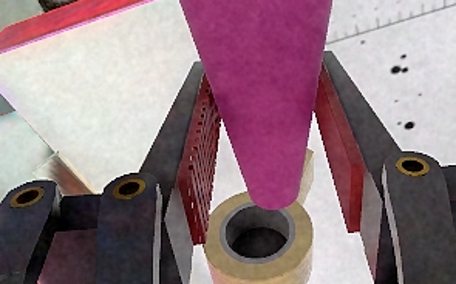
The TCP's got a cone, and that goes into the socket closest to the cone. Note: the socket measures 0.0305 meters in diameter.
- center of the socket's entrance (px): (257, 230)
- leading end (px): (274, 190)
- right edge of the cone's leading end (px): (299, 187)
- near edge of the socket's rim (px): (259, 258)
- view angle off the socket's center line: 36.8 degrees
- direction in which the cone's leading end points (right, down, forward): [0.07, 0.77, 0.63]
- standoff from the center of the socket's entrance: 26.8 mm
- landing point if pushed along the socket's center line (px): (277, 229)
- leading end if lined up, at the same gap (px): (252, 192)
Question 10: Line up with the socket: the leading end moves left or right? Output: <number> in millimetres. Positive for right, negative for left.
-9.3
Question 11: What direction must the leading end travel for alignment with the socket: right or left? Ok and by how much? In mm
9.3 mm left
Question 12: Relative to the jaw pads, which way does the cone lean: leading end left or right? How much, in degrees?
0.5 degrees right
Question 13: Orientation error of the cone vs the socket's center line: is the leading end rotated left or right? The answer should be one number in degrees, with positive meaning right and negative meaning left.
0.8
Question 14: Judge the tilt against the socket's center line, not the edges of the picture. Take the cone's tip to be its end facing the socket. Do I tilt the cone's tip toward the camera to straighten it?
No.
